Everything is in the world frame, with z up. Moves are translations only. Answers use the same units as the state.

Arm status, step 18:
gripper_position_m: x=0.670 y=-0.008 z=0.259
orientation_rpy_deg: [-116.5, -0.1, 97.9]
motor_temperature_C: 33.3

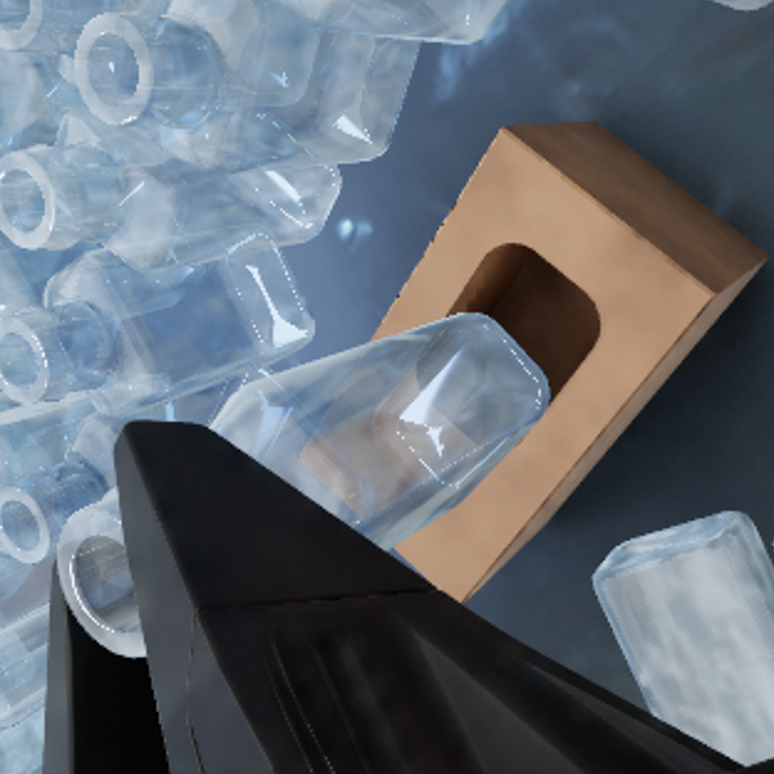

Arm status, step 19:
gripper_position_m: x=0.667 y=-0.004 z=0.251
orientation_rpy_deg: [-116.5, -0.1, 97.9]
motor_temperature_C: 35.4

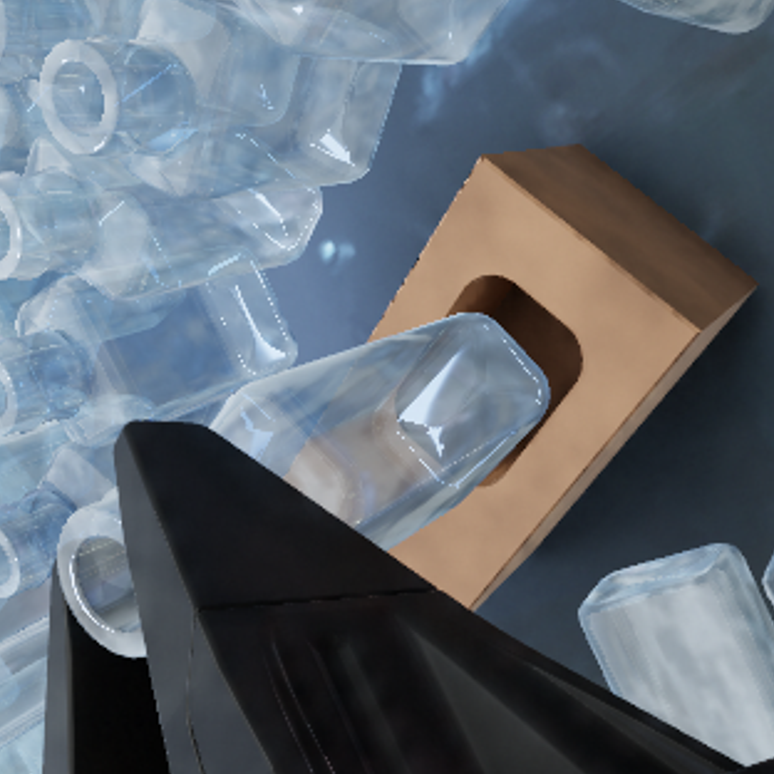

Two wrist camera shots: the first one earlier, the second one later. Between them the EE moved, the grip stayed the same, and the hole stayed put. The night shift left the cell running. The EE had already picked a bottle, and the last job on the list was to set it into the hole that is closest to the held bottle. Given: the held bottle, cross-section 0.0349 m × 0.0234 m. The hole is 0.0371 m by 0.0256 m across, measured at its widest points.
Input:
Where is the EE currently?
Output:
x=0.667 y=-0.004 z=0.251

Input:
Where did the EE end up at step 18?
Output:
x=0.670 y=-0.008 z=0.259

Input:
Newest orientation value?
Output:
[-116.5, -0.1, 97.9]

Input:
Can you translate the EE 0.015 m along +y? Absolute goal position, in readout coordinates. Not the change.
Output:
x=0.667 y=0.011 z=0.251

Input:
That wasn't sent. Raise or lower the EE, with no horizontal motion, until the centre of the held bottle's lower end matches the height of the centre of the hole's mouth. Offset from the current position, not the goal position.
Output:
x=0.000 y=0.000 z=-0.003
